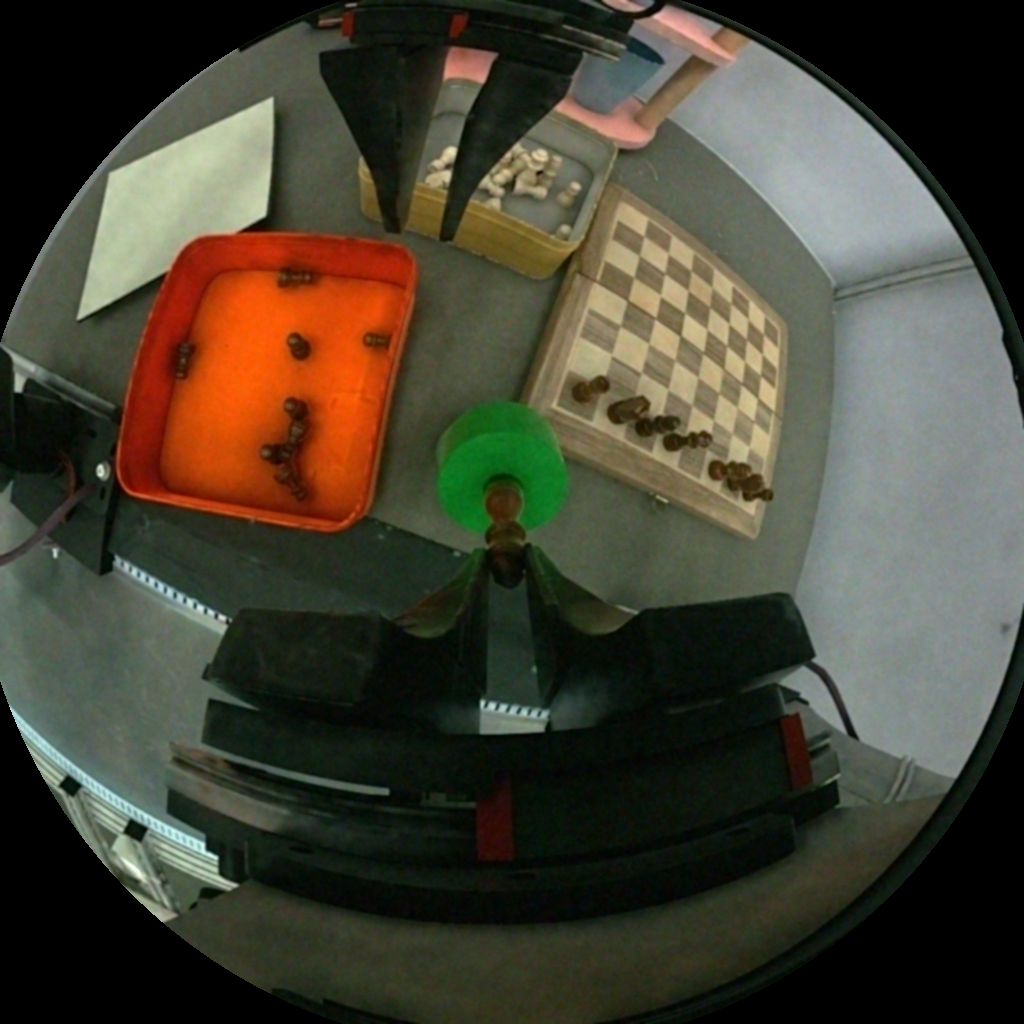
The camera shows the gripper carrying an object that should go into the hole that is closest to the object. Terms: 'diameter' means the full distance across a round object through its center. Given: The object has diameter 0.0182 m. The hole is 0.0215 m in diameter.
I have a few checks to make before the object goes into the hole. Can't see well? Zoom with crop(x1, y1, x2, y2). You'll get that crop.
crop(380, 400, 610, 630)
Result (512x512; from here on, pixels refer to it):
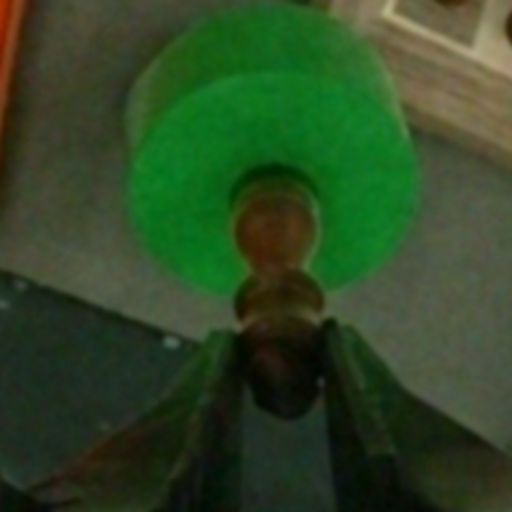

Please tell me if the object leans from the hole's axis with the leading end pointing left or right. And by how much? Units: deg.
1° right

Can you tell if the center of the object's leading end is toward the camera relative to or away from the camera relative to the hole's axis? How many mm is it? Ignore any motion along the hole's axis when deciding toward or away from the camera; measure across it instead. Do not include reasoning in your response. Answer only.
9 mm toward

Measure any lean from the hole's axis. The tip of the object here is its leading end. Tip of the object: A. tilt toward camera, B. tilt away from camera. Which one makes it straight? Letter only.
A

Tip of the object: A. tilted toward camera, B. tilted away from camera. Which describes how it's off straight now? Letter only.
B

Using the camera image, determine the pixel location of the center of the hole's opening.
x=274, y=200

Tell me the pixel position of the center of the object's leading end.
x=275, y=212

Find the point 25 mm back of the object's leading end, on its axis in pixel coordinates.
x=278, y=287

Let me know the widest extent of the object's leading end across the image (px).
85

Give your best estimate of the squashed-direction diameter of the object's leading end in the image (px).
70

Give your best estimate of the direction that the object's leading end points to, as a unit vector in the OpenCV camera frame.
[-0.04, -0.60, 0.80]

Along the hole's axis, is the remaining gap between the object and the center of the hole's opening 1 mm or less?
no

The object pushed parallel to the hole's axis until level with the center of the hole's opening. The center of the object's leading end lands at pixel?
x=272, y=170
